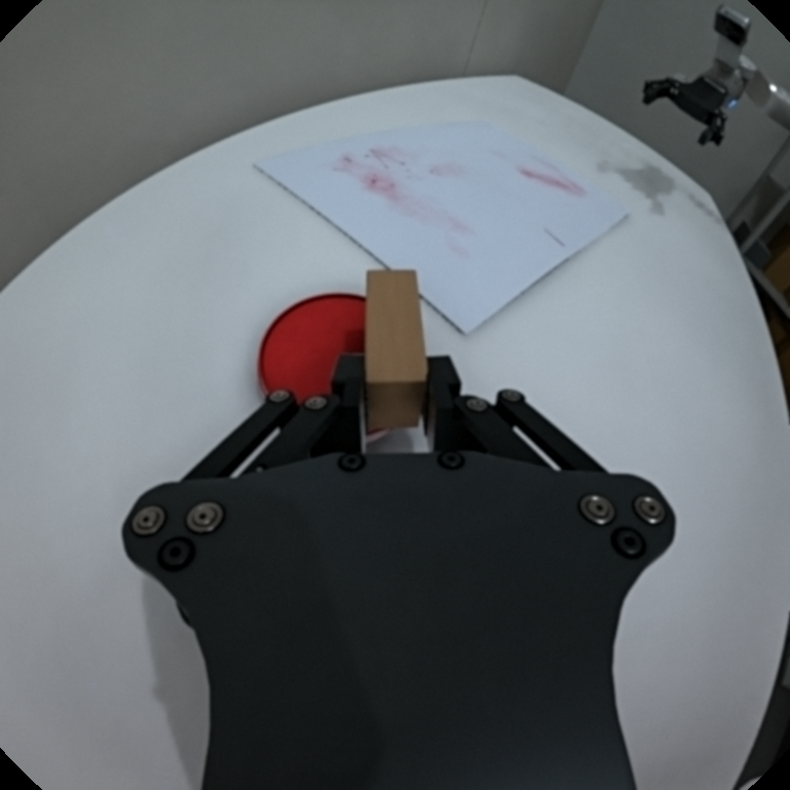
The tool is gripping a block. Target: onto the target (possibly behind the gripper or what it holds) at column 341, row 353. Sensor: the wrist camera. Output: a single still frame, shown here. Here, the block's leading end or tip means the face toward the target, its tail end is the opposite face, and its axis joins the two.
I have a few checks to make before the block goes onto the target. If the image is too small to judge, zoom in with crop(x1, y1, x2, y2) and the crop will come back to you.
crop(140, 150, 560, 570)
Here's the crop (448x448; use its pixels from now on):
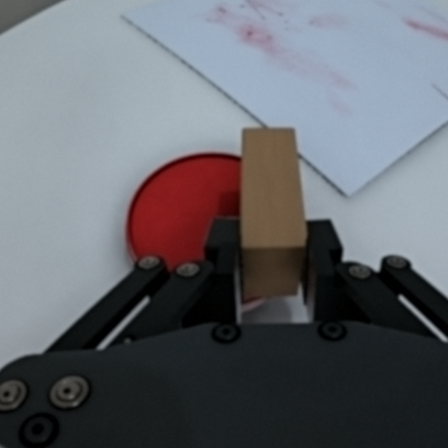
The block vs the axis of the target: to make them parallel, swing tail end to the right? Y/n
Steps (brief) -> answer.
Leading end at [268, 237]
20 mm back along its center line: [270, 199]
If it were straight, that would be at [279, 202]
The difference has a component of 9.7 px to the left
At about 3.38 px/mm, that's 9.7 / 3.38 = 2.9 mm
Its tail end leans asin(2.9 / 20) = 8° that way, so its leading end points to the right
So: yes
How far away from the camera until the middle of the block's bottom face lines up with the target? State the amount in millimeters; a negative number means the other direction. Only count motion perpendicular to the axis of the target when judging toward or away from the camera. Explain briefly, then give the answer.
Leading end at [268, 237], target at [215, 217]
Gap along the axis ≈ 3.1 mm
Pushed straight on, it lands at [267, 241]
Its miss has a component of 14.2 px nearer to the camera
Scale that way ≈ 2.41 px/mm
Offset = 14.2 / 2.41 = 5.9 mm
So: 5.9
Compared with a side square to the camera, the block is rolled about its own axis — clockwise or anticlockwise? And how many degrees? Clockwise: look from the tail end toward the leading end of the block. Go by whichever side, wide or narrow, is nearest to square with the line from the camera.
4° anticlockwise
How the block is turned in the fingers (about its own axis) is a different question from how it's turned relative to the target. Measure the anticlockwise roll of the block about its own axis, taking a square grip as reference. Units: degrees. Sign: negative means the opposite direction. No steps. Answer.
1
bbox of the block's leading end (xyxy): [243, 186, 298, 298]
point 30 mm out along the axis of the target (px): [221, 159]
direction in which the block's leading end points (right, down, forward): [-0.03, 0.50, 0.87]
